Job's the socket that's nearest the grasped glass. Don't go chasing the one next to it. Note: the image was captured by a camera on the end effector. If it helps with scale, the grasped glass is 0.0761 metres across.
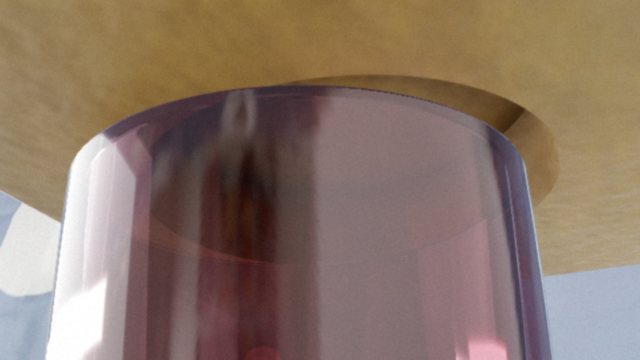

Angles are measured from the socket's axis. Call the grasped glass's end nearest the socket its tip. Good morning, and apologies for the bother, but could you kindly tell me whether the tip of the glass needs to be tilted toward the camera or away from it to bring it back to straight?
Away
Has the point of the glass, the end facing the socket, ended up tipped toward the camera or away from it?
Toward the camera
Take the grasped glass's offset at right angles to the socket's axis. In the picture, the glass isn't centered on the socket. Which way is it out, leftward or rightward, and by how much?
Leftward, 8.9 mm
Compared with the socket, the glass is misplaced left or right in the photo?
Left
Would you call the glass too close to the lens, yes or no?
Yes
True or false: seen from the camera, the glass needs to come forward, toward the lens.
False
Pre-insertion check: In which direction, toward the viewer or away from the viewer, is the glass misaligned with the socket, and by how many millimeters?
Toward the viewer, 9.0 mm
